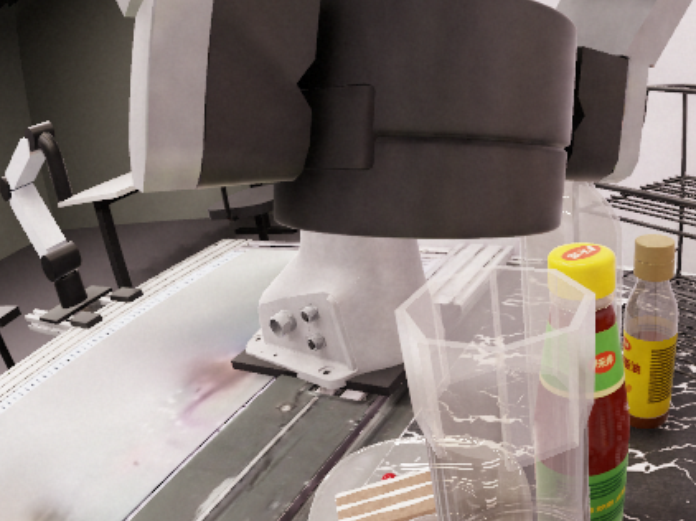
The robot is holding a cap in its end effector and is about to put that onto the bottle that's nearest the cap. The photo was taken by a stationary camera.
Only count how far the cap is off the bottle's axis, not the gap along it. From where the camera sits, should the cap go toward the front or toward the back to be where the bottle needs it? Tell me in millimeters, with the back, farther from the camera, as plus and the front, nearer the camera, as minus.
+10.2 mm
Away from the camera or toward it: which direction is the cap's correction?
Away from the camera.
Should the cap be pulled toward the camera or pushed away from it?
pushed
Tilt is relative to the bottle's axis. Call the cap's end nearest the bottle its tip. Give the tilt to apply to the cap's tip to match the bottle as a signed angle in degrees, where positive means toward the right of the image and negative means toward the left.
+9°
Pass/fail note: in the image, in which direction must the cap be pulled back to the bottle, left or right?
Right
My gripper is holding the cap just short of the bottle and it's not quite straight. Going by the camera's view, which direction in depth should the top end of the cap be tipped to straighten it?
Toward the camera
